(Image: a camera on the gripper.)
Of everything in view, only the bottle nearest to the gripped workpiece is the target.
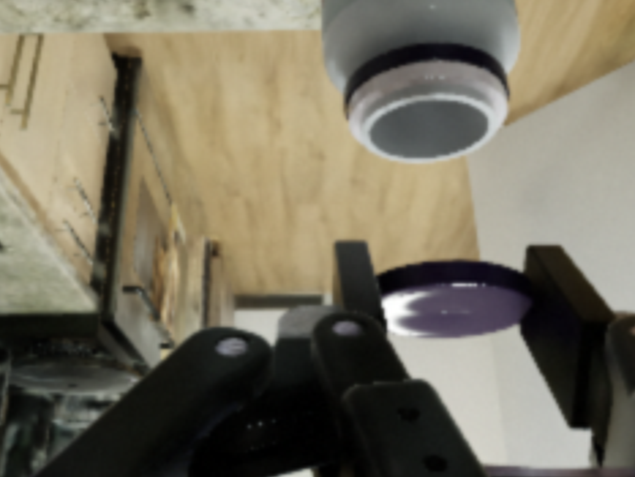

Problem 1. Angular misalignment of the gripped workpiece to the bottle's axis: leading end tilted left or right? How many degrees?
right, 1°

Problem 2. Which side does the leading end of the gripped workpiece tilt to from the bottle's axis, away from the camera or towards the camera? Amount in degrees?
away, 2°

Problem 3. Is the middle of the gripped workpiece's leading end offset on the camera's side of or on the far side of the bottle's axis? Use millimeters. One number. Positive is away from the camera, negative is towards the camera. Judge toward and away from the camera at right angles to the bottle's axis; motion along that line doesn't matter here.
8.1

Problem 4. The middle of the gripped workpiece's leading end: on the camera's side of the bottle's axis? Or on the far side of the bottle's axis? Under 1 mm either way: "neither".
far side
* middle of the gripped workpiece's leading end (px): (444, 292)
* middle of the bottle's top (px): (428, 132)
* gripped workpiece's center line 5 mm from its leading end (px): (446, 314)
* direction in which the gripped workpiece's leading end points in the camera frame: [0.02, -0.87, 0.50]
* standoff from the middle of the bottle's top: 36.7 mm
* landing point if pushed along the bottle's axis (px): (429, 148)
